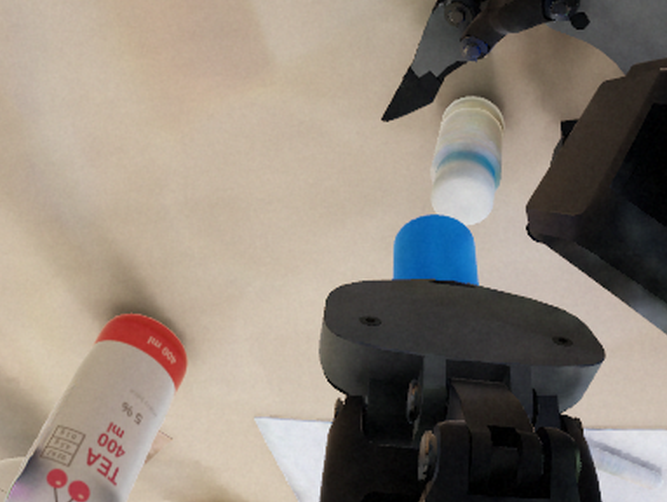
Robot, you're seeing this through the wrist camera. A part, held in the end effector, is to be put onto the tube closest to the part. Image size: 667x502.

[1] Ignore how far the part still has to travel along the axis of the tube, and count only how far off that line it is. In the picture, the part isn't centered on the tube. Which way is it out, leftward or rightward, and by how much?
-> Leftward, 6 mm
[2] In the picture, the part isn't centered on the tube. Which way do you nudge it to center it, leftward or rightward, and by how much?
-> Rightward, 6 mm
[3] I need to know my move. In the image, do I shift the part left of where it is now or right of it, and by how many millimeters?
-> Right of it, 6 mm
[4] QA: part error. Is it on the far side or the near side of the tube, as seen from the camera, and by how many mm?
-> Near side, 4 mm
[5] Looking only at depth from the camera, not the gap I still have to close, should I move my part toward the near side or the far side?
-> Toward the far side.
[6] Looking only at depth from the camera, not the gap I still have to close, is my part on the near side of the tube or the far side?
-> It's on the near side.
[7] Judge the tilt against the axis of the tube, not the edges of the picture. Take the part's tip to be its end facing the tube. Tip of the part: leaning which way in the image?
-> Left
